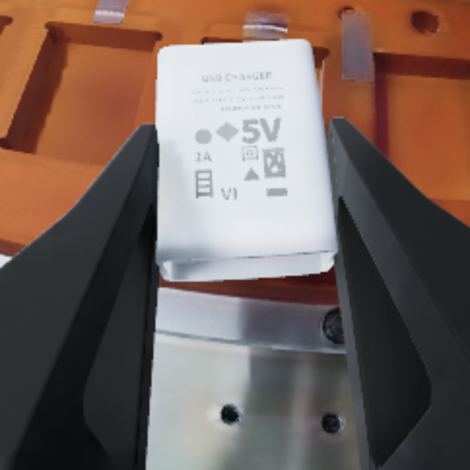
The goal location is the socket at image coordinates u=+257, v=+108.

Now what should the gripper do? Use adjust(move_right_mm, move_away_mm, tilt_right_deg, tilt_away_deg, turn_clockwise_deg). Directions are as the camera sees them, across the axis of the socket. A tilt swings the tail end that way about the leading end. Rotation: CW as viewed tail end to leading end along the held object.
adjust(3.3, 29.2, 0, 7, 10)
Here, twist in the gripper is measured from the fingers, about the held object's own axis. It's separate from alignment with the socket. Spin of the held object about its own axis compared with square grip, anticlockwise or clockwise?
Anticlockwise
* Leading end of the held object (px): x=240, y=179
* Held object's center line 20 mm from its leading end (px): x=241, y=146
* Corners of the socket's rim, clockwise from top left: x=201, y=35, x=329, y=47, x=324, y=192, x=172, y=176
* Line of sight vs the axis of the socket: 32.9°
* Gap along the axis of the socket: 15.0 mm
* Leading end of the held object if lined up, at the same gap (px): x=259, y=75
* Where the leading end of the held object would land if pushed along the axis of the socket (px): x=240, y=205
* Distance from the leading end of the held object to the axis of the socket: 29.4 mm
